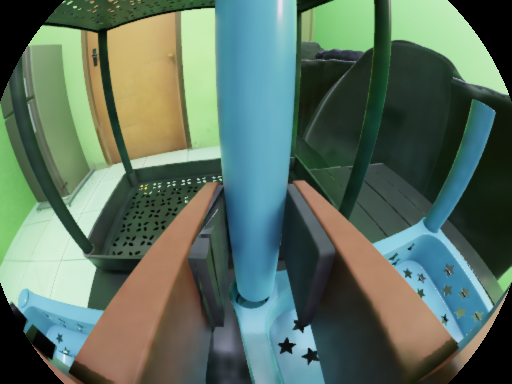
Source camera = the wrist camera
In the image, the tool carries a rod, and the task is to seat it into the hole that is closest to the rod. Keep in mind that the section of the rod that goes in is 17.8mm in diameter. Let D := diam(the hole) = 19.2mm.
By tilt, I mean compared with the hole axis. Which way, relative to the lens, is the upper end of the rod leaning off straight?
Away from the lens

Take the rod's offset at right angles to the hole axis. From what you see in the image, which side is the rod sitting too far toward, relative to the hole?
The right

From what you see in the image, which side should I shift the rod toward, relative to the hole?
The left
